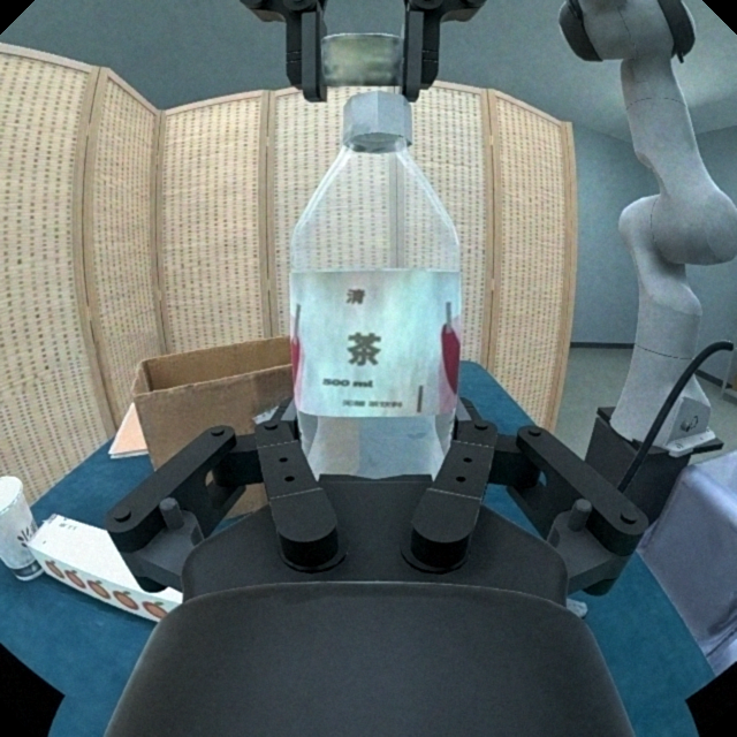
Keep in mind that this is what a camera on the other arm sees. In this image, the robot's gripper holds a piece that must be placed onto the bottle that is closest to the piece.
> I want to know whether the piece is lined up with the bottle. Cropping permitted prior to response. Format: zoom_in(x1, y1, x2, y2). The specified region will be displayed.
zoom_in(250, 0, 430, 180)
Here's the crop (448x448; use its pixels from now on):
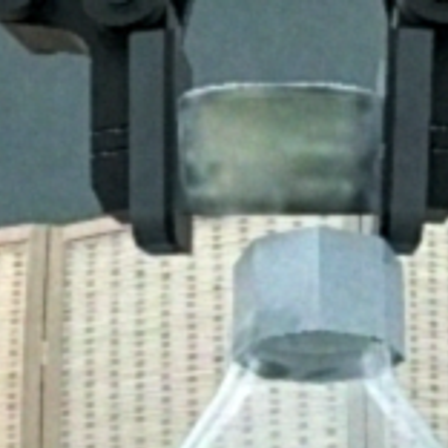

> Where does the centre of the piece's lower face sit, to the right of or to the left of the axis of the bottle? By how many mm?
Left, 5.8 mm

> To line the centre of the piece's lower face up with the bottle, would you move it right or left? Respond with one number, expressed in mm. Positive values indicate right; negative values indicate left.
5.8

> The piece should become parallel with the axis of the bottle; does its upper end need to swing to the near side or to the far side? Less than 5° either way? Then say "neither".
Far side

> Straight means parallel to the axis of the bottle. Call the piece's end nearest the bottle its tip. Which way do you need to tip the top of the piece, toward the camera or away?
away

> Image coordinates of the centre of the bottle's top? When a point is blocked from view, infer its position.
(318, 262)

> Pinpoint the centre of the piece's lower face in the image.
(280, 210)

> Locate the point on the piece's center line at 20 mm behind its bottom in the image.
(280, 97)

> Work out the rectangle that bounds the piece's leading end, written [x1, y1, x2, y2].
[178, 205, 382, 216]

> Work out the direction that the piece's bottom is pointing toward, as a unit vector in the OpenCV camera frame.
[-0.01, 0.63, 0.78]

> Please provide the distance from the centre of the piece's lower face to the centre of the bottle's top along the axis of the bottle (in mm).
10.2 mm

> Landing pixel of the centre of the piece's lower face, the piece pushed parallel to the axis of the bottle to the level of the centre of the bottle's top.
(280, 261)

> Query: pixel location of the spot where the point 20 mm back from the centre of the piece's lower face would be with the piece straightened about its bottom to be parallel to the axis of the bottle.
(279, 119)

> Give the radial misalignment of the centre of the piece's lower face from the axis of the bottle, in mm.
5.9 mm
